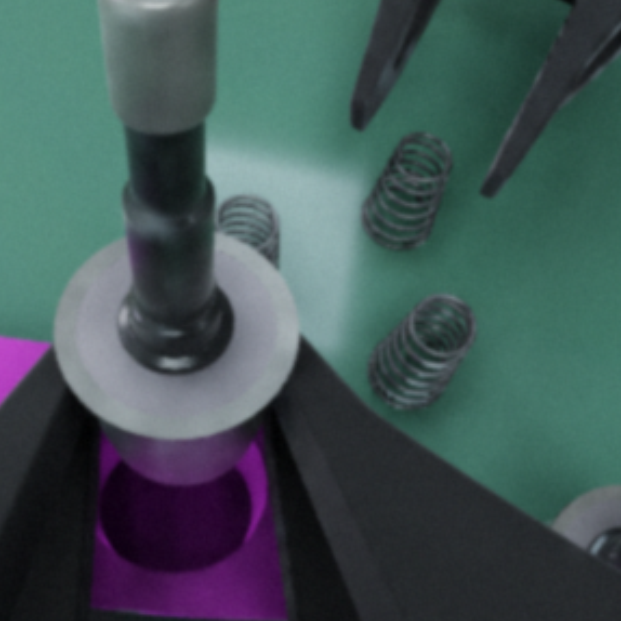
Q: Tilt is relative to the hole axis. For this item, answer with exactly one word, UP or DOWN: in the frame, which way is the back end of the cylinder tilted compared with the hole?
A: UP
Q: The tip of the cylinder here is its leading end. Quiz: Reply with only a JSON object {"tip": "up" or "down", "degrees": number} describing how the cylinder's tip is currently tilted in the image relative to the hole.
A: {"tip": "down", "degrees": 4.7}
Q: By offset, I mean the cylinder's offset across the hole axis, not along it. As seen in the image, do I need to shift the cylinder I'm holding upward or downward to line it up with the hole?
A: downward
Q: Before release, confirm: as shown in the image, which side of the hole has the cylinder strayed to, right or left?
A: Right
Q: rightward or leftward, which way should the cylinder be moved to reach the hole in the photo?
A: leftward
